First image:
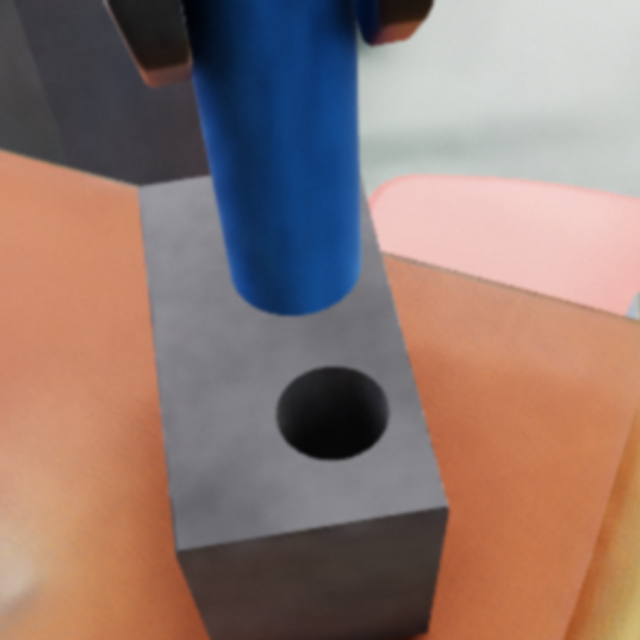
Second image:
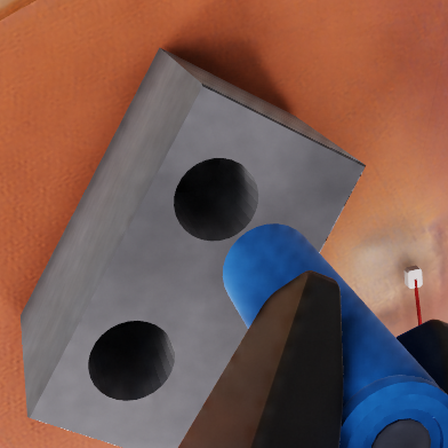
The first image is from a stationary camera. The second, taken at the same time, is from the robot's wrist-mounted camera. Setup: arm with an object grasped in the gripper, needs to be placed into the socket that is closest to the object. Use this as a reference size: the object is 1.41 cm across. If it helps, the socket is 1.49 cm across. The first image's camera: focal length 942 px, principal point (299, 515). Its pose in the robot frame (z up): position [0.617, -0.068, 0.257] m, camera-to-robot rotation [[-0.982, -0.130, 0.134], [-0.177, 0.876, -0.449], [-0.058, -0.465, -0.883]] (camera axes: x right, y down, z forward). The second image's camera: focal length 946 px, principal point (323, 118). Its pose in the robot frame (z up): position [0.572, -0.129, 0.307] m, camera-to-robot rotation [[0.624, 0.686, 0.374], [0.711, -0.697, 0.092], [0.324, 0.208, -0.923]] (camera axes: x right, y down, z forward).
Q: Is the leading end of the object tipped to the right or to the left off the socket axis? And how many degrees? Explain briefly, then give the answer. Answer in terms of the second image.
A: Leading end at (267, 266)
30 mm back along its center line: (335, 359)
If it were straight, that would be at (334, 355)
The difference has a component of 0.5 px to the right
At about 7.93 px/mm, that's 0.5 / 7.93 = 0.1 mm
Its back end leans asin(0.1 / 30) = 0° that way
So: 0°
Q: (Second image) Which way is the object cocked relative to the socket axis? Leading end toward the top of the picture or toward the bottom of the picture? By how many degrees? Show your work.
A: Leading end at (267, 266)
30 mm back along its center line: (335, 359)
If it were straight, that would be at (334, 355)
The difference has a component of 4.2 px toward the bottom of the picture
At about 7.67 px/mm, that's 4.2 / 7.67 = 0.5 mm
Its back end leans asin(0.5 / 30) = 1° that way, so its leading end points toward the top of the picture
So: Up, 1°
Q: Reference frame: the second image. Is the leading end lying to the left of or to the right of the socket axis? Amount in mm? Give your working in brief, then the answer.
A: Leading end at (267, 266), socket at (216, 199)
Gap along the axis ≈ 26.0 mm
Pushed straight in, it lands at (227, 214)
Its miss has a component of 10.6 px to the right
Scale that way ≈ 5.65 px/mm
Offset = 10.6 / 5.65 = 1.9 mm
So: Right, 1.9 mm
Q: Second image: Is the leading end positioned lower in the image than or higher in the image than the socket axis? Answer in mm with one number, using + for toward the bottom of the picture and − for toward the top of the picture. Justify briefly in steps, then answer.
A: Leading end at (267, 266), socket at (216, 199)
Gap along the axis ≈ 26.0 mm
Pushed straight in, it lands at (227, 214)
Its miss has a component of 15.4 px toward the bottom of the picture
Scale that way ≈ 5.5 px/mm
Offset = 15.4 / 5.5 = 2.8 mm
So: 2.8
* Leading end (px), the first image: (296, 270)
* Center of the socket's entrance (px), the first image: (332, 412)
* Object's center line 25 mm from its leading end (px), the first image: (274, 64)
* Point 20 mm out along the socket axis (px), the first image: (327, 313)
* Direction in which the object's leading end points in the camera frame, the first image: [0.07, 0.48, 0.88]
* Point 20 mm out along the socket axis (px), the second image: (245, 237)
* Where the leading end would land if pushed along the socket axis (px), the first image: (308, 406)
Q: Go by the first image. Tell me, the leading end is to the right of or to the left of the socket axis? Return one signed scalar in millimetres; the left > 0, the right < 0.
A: 3.2
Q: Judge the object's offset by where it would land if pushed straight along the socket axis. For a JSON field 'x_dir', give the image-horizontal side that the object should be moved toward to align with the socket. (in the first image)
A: right
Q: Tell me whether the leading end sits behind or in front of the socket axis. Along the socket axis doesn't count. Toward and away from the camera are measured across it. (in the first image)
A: Behind
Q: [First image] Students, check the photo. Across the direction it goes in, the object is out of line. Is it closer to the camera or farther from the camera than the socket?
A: Farther
